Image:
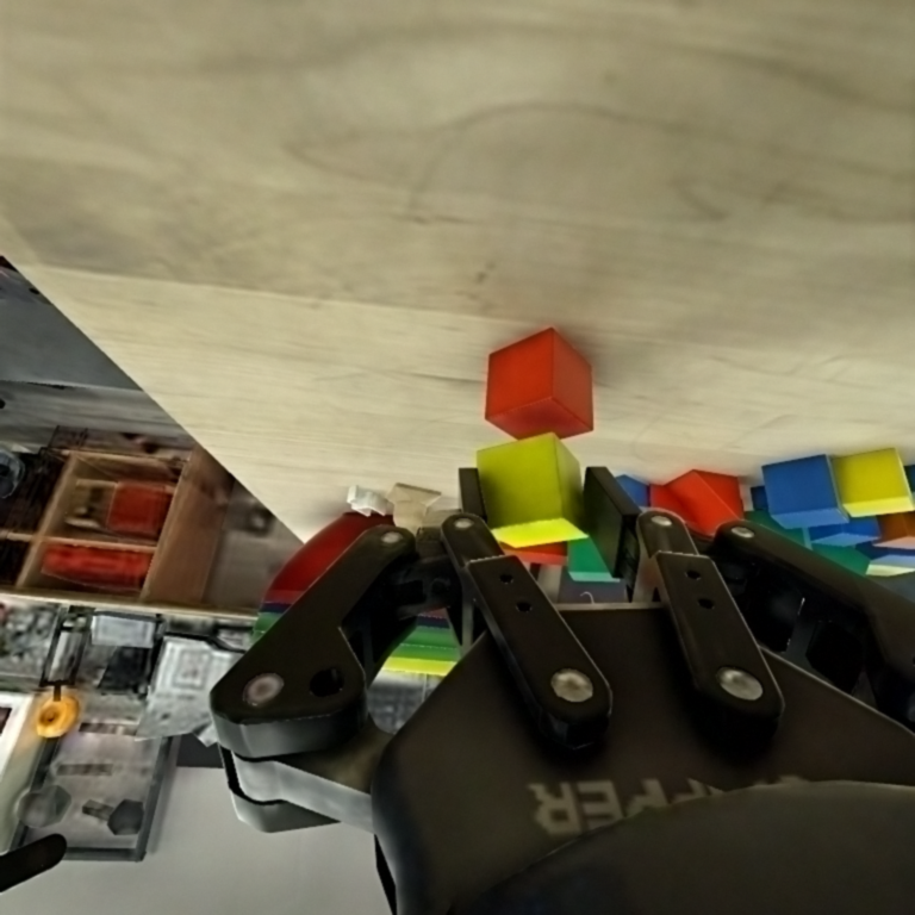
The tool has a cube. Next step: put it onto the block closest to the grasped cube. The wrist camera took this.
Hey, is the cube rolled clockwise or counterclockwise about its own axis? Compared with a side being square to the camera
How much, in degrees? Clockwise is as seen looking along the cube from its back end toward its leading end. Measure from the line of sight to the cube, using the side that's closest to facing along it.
counterclockwise, 20°
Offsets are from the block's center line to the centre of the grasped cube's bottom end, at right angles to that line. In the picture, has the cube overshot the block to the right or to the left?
It has overshot to the left.
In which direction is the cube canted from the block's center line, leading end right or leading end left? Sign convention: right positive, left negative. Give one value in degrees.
-6
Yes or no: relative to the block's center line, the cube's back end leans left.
no
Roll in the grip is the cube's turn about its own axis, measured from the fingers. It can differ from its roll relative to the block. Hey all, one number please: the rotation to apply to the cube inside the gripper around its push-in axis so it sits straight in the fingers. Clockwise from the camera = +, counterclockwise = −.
31°
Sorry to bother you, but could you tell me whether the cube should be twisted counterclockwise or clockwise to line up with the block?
Counterclockwise
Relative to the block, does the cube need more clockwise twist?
No.
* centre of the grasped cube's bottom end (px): [529, 455]
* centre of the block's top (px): [539, 425]
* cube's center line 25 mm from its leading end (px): [535, 522]
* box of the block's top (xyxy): [483, 397, 595, 448]
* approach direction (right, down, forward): [0.08, -0.92, 0.39]
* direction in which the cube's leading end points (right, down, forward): [-0.02, -0.92, 0.40]
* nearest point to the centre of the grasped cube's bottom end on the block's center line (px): [538, 455]
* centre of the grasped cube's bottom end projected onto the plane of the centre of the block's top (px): [529, 426]
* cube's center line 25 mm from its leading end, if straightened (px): [527, 522]
